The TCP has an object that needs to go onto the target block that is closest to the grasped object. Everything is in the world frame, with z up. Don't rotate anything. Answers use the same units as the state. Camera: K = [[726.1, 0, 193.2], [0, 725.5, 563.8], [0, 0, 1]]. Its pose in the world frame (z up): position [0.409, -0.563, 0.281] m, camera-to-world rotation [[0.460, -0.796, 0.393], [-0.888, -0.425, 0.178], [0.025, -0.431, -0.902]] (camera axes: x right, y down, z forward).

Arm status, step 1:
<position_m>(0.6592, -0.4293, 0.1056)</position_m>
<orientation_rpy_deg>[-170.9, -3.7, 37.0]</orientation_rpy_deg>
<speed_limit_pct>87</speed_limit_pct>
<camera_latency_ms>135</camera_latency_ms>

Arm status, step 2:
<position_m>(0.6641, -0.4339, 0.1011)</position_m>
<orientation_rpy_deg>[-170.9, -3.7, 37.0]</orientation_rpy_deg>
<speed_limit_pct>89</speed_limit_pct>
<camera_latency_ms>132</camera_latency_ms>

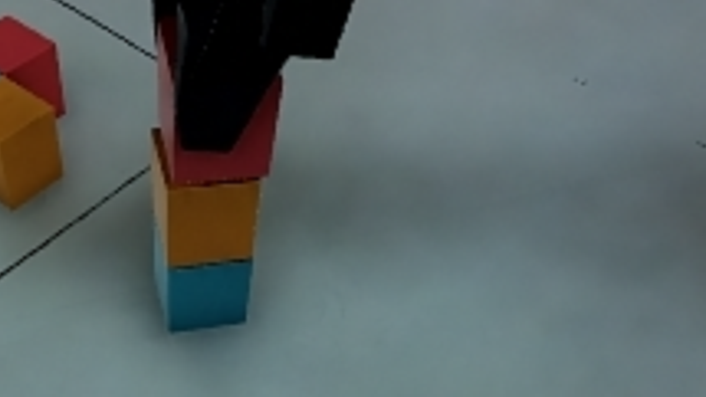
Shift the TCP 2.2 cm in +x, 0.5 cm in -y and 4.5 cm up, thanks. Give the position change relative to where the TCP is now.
(0.0220, -0.0050, 0.0450)
